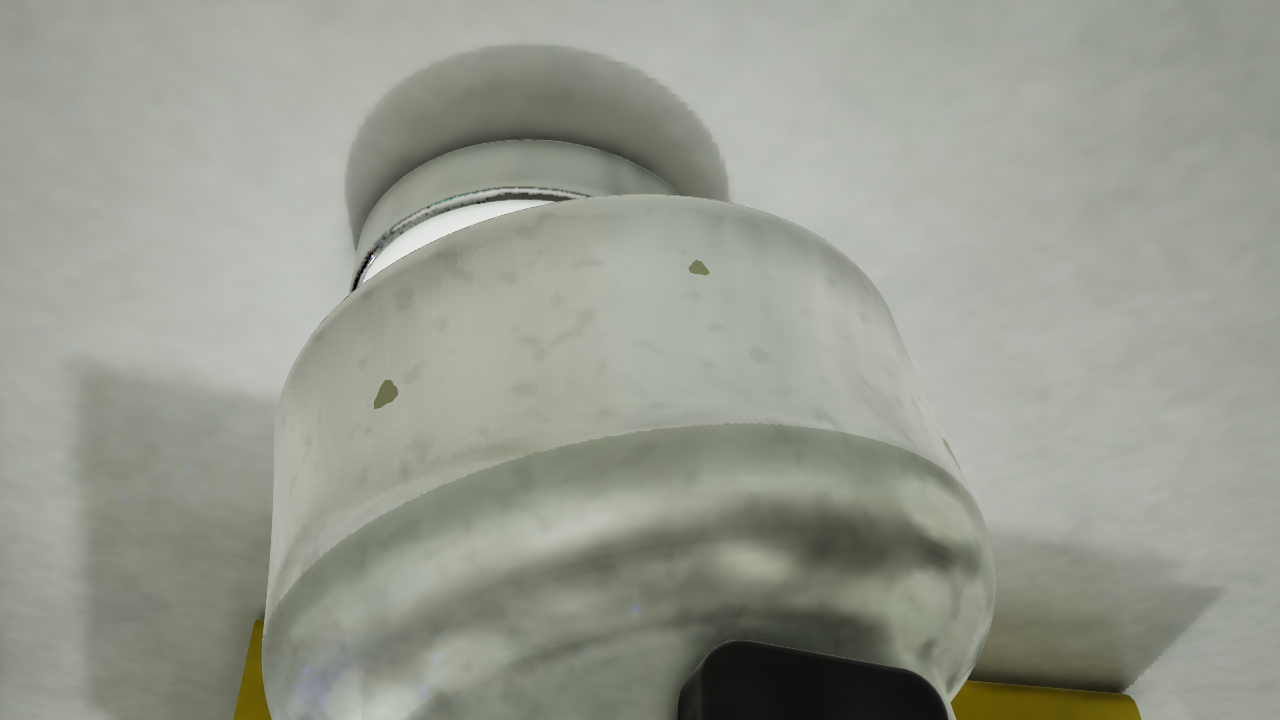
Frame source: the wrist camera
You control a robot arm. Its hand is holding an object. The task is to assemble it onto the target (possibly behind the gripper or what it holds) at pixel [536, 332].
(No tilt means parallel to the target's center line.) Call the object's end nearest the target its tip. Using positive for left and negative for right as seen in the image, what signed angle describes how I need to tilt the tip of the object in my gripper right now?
-9.8°
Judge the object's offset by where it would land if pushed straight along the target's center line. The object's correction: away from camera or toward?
Away from the camera.
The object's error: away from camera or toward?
Toward the camera.
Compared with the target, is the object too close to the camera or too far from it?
Too close
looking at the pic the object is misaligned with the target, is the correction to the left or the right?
to the left
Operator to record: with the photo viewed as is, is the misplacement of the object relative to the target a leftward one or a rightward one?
Rightward
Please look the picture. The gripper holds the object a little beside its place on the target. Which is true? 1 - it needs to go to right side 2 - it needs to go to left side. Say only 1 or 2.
2
